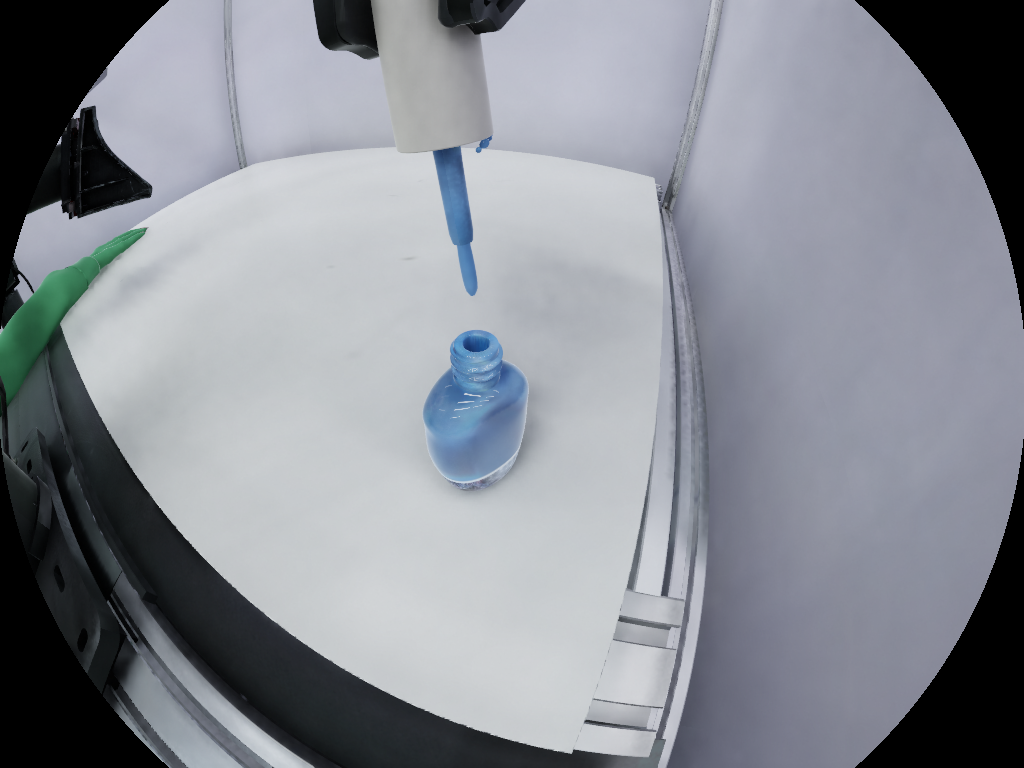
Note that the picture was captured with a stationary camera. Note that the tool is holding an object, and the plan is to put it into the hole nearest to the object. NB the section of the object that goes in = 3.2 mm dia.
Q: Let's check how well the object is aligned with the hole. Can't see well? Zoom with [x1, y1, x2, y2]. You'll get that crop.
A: [340, 140, 590, 390]
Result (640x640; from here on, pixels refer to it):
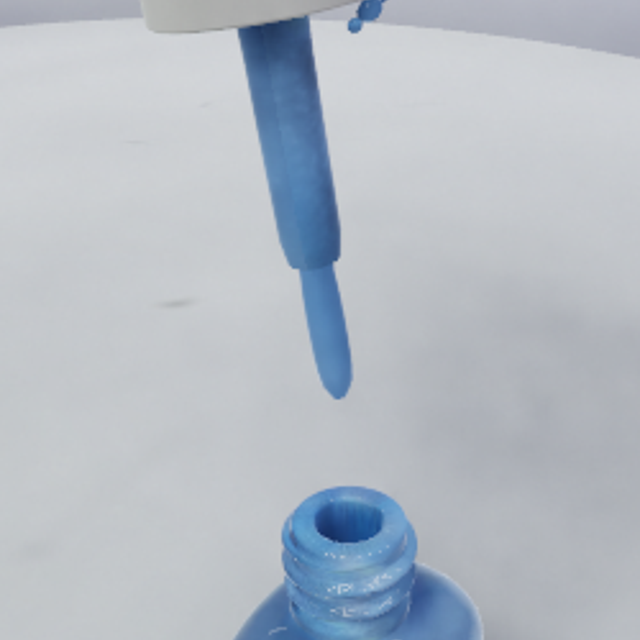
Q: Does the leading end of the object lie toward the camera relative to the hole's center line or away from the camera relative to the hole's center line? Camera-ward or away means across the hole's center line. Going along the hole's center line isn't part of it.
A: away
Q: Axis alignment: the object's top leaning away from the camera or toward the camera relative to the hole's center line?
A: toward
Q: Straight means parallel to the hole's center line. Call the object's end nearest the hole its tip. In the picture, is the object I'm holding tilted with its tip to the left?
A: No
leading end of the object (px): (339, 394)
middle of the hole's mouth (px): (348, 519)
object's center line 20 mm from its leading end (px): (300, 182)
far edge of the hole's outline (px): (348, 497)
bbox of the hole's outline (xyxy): [315, 498, 382, 541]
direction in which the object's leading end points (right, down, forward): [0.08, 0.63, 0.78]
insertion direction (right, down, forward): [-0.06, 0.69, 0.72]
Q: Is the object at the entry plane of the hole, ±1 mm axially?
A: no
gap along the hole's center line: 11.4 mm
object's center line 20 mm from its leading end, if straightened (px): (340, 172)
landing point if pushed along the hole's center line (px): (340, 497)
